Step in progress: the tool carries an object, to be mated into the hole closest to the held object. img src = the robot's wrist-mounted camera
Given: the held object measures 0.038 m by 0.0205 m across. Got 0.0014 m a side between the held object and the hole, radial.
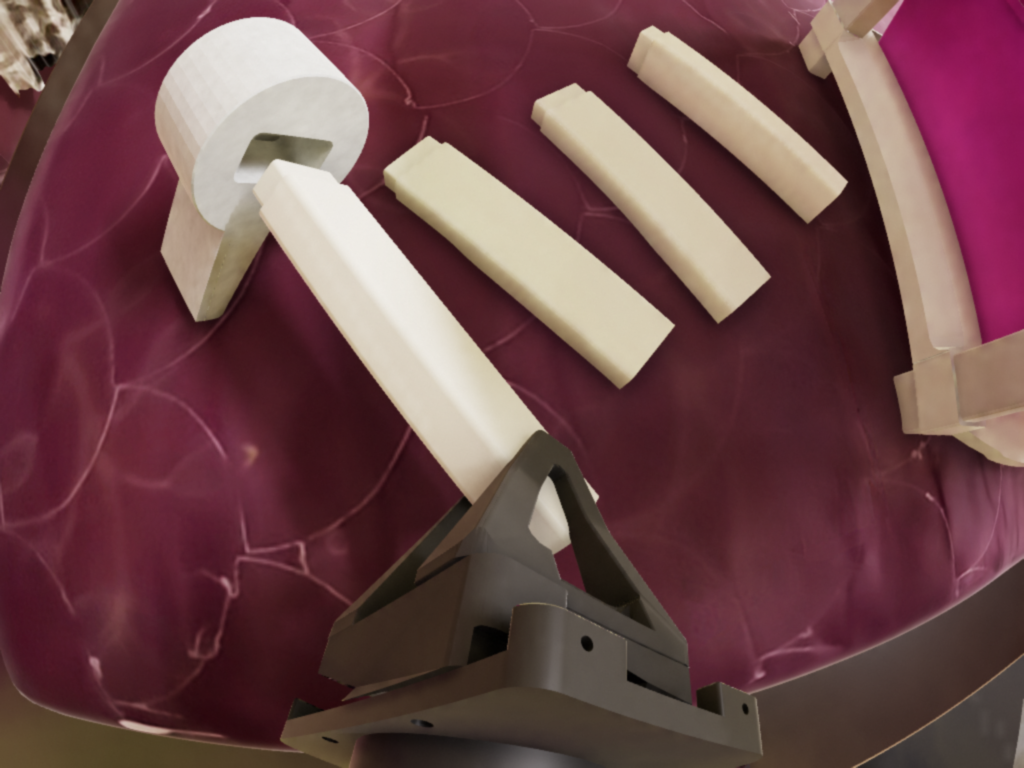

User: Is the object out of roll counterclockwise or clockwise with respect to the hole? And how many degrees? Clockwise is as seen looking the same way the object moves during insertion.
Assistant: 9° clockwise
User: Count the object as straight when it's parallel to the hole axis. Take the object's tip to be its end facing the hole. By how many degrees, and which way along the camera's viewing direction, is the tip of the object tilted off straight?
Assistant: 2° toward the camera
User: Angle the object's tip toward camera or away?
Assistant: away
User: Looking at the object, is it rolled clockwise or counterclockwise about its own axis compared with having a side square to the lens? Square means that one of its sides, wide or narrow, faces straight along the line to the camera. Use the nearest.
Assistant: counterclockwise
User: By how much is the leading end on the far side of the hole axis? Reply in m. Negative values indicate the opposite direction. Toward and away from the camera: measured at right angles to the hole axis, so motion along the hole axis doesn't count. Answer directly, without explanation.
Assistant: 0.0018
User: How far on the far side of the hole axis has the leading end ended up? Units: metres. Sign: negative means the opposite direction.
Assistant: 0.0018
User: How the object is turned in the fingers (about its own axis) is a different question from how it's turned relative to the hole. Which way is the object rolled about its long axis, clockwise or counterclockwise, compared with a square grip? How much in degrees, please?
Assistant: 9° clockwise
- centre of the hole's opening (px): (284, 160)
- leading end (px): (292, 182)
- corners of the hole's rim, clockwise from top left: (255, 131), (336, 141), (309, 185), (230, 182)
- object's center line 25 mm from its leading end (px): (324, 224)
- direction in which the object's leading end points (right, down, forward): [-0.63, -0.77, 0.10]
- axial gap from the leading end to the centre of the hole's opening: 0.0102 m
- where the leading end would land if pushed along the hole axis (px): (281, 166)
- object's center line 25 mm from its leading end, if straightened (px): (323, 223)
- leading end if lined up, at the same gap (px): (296, 176)
